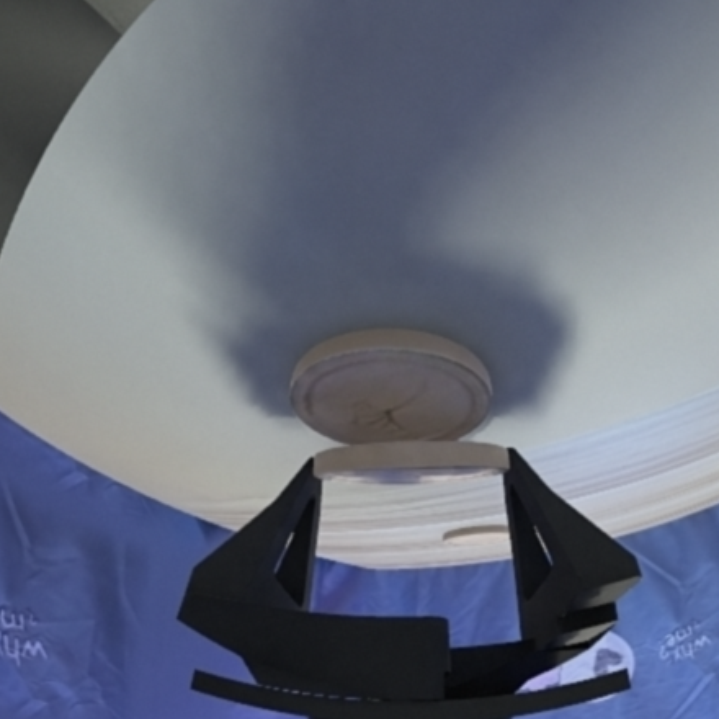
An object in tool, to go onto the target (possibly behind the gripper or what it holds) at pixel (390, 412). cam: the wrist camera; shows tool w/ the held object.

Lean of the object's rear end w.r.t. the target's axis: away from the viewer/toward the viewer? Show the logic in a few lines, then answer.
If it were straight, the object would be seen about 68° from end-on
It's seen about 82° from end-on
Its rear end leans 82 - 68 = 14° away from the viewer, so its leading end points toward the viewer
=> away
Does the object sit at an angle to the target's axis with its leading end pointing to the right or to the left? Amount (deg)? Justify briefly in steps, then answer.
Leading end at (411, 457)
10 mm back along its center line: (411, 481)
If it were straight, that would be at (410, 480)
The difference has a component of 0.9 px to the right
At about 2.49 px/mm, that's 0.9 / 2.49 = 0.4 mm
Its rear end leans asin(0.4 / 10) = 2° that way, so its leading end points to the left
=> left, 2 degrees
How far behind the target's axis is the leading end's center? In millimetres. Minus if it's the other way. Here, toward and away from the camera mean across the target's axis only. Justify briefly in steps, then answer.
Leading end at (411, 457), target at (390, 412)
Gap along the axis ≈ 11.7 mm
Pushed straight on, it lands at (411, 432)
Its miss has a component of 20.0 px away from the viewer
Scale that way ≈ 1.13 px/mm
Offset = 20.0 / 1.13 = 17.7 mm
=> +17.7
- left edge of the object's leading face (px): (316, 457)
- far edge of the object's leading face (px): (408, 467)
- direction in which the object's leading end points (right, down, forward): [0.00, -0.90, 0.44]
